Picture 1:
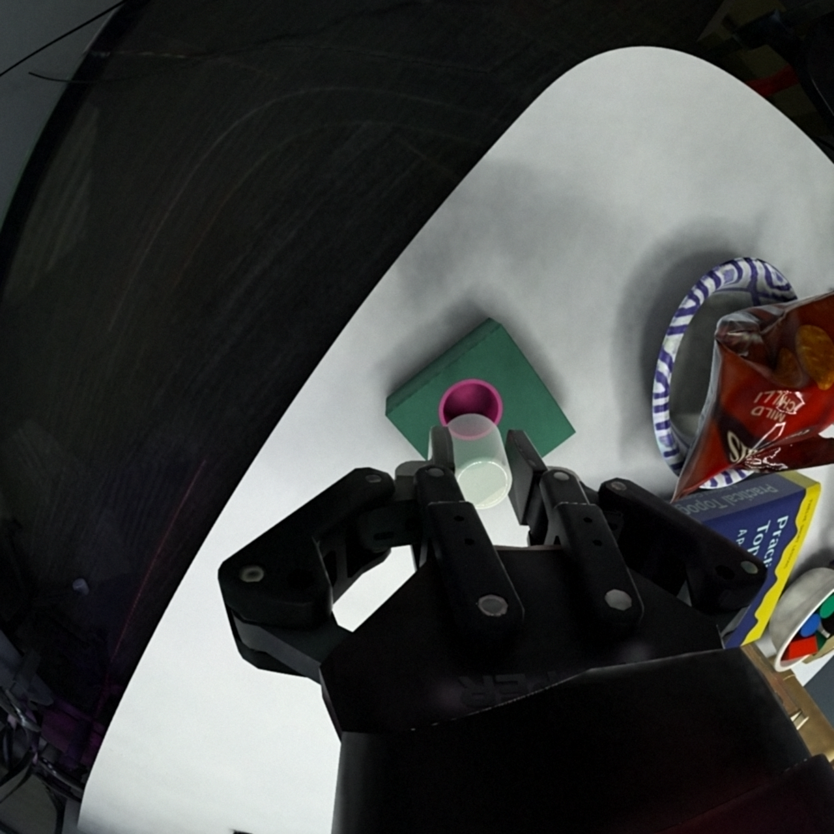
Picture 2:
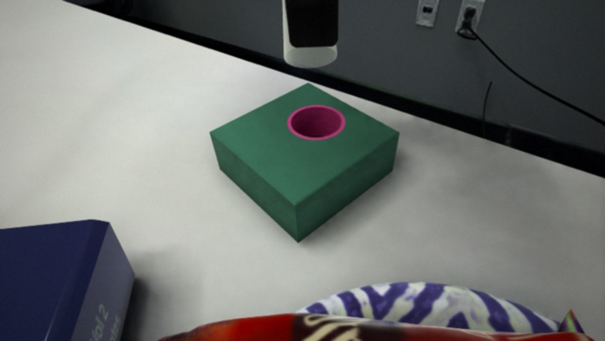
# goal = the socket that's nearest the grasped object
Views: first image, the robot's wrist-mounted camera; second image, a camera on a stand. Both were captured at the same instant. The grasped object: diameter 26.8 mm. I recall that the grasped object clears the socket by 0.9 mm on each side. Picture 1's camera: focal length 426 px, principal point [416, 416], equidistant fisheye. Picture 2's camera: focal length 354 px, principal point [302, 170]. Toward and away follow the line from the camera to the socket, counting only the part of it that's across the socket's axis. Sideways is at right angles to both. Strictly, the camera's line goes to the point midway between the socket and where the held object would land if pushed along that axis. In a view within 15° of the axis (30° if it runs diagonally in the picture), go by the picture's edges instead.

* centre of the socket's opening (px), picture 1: [471, 410]
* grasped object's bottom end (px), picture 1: [470, 442]
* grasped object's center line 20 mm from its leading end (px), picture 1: [476, 464]
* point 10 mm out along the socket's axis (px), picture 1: [474, 417]
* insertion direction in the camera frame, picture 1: [-0.05, -0.35, 0.94]
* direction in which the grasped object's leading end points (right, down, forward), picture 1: [-0.01, -0.37, 0.93]
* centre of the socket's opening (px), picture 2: [316, 121]
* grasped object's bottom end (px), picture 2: [310, 56]
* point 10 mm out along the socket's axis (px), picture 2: [315, 106]
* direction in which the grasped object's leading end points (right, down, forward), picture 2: [0.07, 0.74, 0.67]
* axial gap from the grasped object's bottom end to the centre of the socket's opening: 36.0 mm
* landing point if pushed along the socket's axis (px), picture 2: [312, 114]
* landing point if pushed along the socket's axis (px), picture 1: [458, 414]
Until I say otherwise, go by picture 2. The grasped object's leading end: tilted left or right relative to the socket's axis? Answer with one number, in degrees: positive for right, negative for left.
2
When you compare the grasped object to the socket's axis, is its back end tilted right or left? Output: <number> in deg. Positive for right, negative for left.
-2
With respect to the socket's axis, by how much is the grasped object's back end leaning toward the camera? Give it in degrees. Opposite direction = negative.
-2
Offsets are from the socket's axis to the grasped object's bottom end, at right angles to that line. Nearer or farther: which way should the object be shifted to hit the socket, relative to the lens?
Nearer
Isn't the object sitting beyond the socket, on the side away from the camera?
Yes
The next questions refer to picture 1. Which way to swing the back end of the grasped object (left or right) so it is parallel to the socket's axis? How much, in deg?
3° right
